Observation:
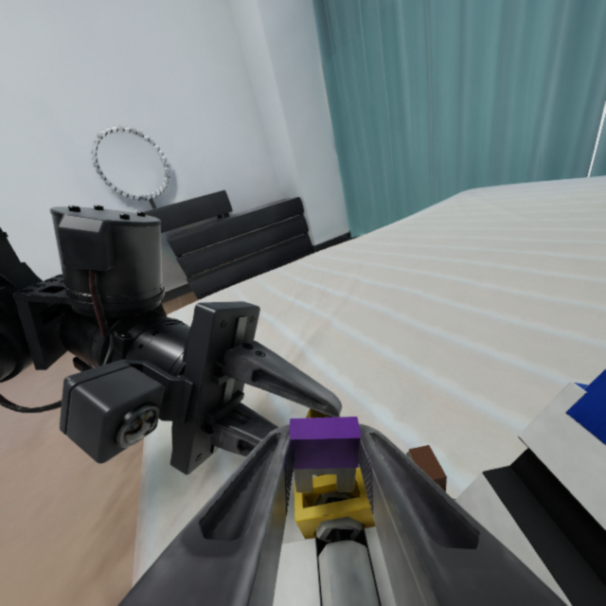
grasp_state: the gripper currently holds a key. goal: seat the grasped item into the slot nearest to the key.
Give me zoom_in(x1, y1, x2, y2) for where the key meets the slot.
zoom_in(240, 390, 390, 540)
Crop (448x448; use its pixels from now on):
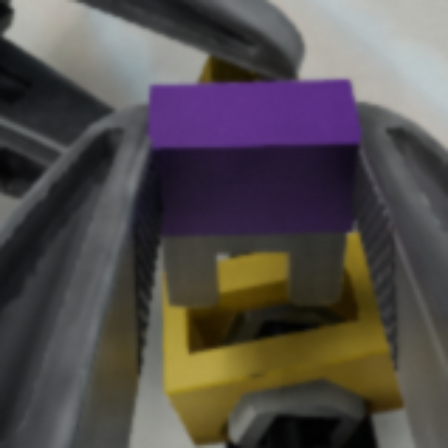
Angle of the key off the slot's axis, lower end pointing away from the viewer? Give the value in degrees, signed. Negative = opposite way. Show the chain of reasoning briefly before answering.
Lower end at [252, 299]
30 mm back along its center line: [252, 176]
If it were straight, that would be at [204, 175]
The difference has a component of 20.4 px toward the viewer
At about 7.93 px/mm, that's 20.4 / 7.93 = 2.6 mm
Its top leans asin(2.6 / 30) = 5° that way, so its lower end points away from the viewer
Answer: +5
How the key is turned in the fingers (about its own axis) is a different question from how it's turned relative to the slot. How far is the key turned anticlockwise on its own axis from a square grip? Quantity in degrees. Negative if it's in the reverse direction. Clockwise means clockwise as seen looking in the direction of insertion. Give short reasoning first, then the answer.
Across its lower end, its midline runs from [174, 300] to [331, 297]
Square in the fingers, that would run from [174, 297] to [332, 300]
So it's rolled about 2° anticlockwise
Answer: +2
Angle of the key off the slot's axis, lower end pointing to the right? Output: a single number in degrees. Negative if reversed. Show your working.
Lower end at [252, 299]
30 mm back along its center line: [252, 176]
If it were straight, that would be at [204, 175]
The difference has a component of 44.8 px to the right
At about 8.25 px/mm, that's 44.8 / 8.25 = 5.4 mm
Its top leans asin(5.4 / 30) = 10° that way, so its lower end points to the left
Answer: -10
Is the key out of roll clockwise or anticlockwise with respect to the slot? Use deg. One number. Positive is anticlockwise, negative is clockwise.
-3
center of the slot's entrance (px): [269, 310]
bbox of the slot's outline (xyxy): [186, 268, 359, 353]
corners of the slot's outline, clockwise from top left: [186, 301], [347, 268], [359, 319], [188, 353]
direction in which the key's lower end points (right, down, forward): [0.04, 0.88, 0.47]
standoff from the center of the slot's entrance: 3.2 mm
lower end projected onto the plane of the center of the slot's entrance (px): [257, 310]
